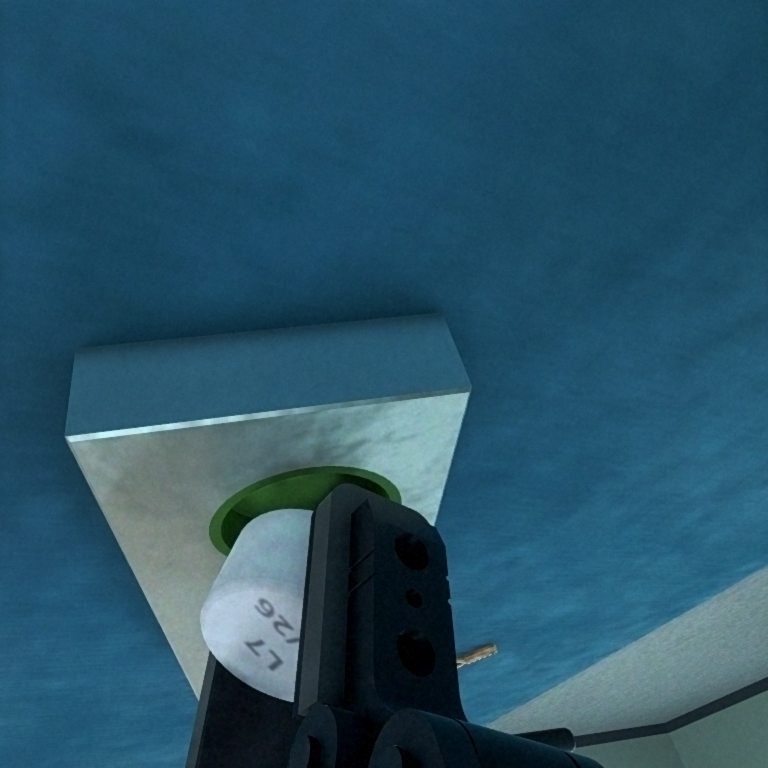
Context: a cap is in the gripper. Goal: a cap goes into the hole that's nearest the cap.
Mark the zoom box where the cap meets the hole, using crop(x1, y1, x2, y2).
crop(120, 380, 490, 750)
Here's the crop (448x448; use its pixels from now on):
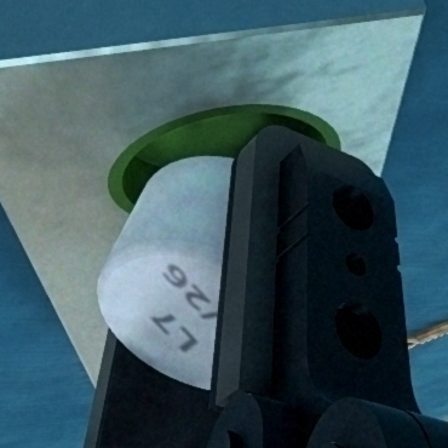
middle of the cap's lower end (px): (235, 232)
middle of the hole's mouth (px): (228, 171)
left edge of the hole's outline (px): (123, 191)
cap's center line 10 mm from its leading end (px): (214, 283)
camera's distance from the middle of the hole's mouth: 13.3 cm
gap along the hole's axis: 1.11 cm
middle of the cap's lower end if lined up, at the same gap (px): (238, 232)
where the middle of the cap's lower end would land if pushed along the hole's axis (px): (225, 170)
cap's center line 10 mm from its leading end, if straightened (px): (245, 293)
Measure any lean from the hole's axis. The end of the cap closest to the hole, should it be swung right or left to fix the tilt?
It should be swung left.
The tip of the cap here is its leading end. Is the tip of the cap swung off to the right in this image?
Yes.
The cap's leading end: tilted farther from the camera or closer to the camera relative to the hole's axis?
farther
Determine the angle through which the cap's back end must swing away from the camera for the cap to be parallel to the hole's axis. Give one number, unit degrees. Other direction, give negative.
19
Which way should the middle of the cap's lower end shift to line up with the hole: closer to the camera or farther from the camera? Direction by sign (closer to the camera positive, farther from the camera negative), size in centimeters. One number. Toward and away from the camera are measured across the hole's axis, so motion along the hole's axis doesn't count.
-0.04
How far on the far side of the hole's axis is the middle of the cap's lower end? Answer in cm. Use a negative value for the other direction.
-0.04
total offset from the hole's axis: 0.06 cm
